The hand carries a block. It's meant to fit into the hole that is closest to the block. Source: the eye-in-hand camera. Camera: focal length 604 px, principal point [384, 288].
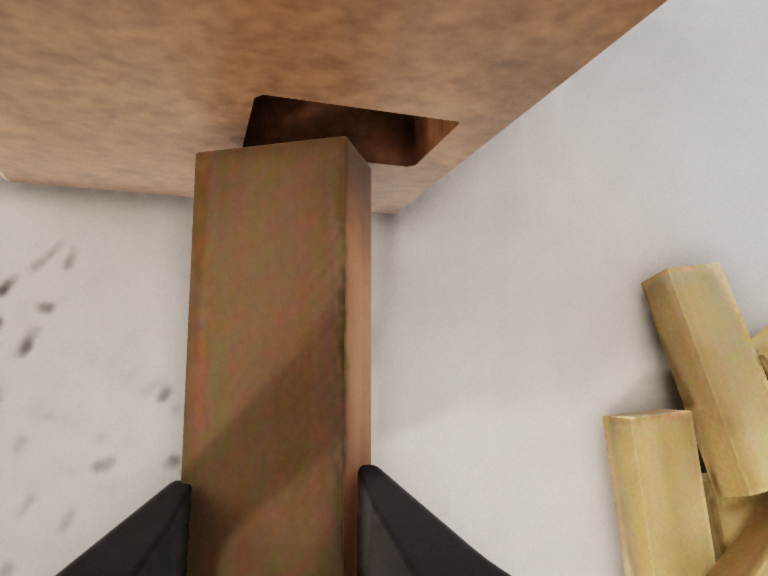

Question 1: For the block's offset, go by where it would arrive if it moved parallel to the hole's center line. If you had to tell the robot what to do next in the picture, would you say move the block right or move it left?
I'd say move it right.
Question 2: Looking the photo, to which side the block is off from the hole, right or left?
Left
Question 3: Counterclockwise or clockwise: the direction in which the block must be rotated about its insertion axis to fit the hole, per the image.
clockwise
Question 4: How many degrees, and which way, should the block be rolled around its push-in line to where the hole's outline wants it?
32° clockwise.
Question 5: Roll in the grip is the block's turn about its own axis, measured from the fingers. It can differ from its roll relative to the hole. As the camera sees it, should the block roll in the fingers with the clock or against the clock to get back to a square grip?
with the clock
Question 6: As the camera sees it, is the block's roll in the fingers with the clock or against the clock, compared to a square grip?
against the clock
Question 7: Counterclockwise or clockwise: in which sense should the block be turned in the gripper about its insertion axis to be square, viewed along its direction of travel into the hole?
Clockwise
